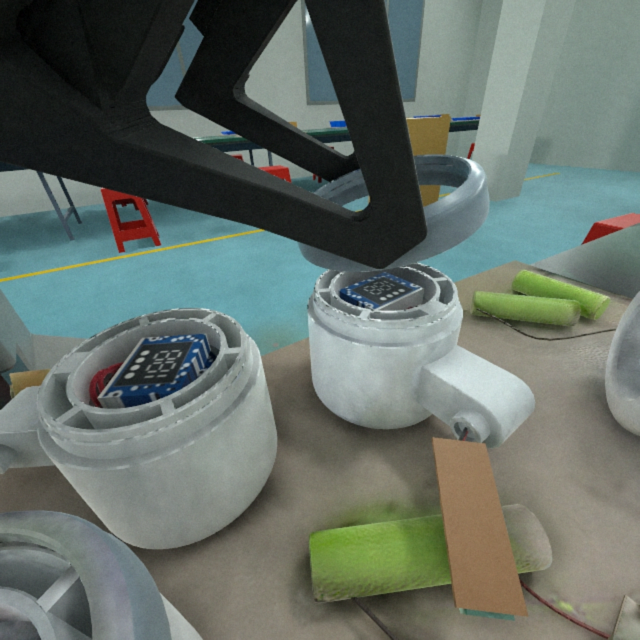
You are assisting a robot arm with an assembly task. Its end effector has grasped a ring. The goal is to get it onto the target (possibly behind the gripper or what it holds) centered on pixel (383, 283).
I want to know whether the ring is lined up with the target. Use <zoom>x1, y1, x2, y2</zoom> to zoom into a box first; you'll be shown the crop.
<zoom>200, 80, 520, 400</zoom>
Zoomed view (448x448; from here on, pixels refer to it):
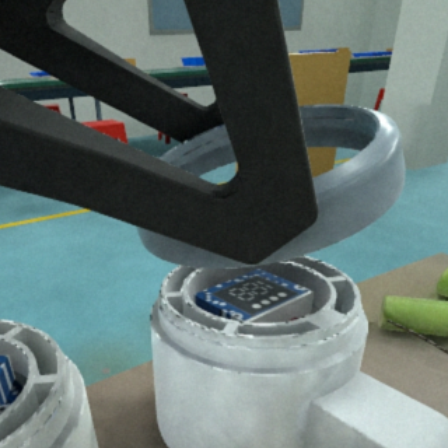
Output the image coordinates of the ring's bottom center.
[260, 197]
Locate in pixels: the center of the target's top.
[256, 285]
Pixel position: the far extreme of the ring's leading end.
[260, 153]
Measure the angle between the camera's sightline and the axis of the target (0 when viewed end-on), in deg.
64°
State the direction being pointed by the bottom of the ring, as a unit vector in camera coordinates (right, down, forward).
[0.28, 0.74, 0.61]
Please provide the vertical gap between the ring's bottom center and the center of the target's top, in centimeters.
2.3 cm
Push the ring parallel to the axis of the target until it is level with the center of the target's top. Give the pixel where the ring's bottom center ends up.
[254, 285]
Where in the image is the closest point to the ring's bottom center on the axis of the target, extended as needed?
[262, 197]
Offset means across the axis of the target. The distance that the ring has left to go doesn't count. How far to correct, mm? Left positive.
-1 mm
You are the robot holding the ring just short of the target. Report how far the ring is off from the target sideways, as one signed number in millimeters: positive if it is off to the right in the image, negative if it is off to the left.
-1 mm
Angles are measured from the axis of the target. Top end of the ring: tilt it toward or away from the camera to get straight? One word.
away
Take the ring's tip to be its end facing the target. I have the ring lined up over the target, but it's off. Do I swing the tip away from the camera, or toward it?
Toward the camera.
